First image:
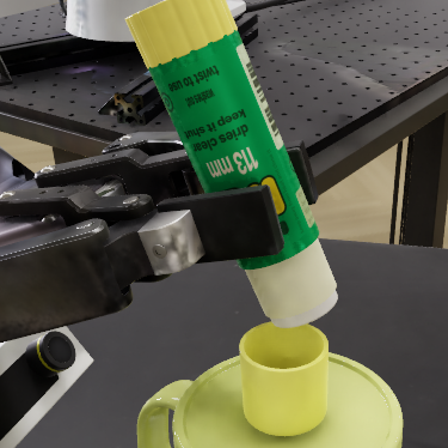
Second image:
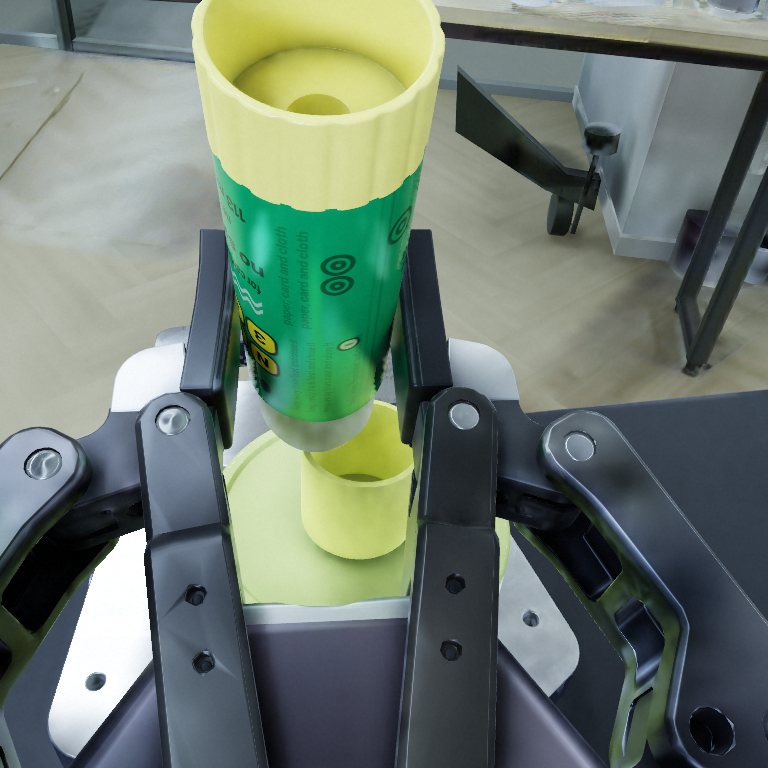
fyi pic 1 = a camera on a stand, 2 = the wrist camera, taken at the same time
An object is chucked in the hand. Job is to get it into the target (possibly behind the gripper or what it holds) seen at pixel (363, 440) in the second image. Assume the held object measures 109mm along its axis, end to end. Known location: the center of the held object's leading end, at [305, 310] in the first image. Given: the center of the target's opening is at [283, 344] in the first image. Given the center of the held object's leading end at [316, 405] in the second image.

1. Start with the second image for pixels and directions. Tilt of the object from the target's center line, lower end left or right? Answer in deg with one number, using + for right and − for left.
-0.5
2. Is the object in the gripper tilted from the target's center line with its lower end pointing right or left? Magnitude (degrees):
left, 0.5 deg
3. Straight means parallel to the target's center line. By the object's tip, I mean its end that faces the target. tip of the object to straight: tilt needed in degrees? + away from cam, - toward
-22.8°
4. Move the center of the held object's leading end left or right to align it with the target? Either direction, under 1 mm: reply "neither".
right
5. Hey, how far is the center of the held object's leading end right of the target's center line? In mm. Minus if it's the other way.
-11.9
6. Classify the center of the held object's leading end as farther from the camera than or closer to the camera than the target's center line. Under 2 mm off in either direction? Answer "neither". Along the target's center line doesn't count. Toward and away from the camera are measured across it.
farther
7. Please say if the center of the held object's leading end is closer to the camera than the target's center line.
no
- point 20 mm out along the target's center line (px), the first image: [282, 295]
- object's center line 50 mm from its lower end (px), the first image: [249, 179]
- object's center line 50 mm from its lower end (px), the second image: [317, 295]
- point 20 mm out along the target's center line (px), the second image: [368, 379]
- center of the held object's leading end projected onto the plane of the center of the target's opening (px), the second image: [316, 428]
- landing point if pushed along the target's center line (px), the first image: [305, 328]
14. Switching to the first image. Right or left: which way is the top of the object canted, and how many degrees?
Left, 21.1 degrees
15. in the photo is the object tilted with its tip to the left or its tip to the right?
right
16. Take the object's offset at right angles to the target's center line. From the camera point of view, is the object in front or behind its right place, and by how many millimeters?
Behind, 9.6 mm
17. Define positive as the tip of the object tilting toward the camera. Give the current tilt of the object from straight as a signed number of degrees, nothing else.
9.1
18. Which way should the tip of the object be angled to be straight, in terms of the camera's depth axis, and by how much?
Away from the camera, 9.1°
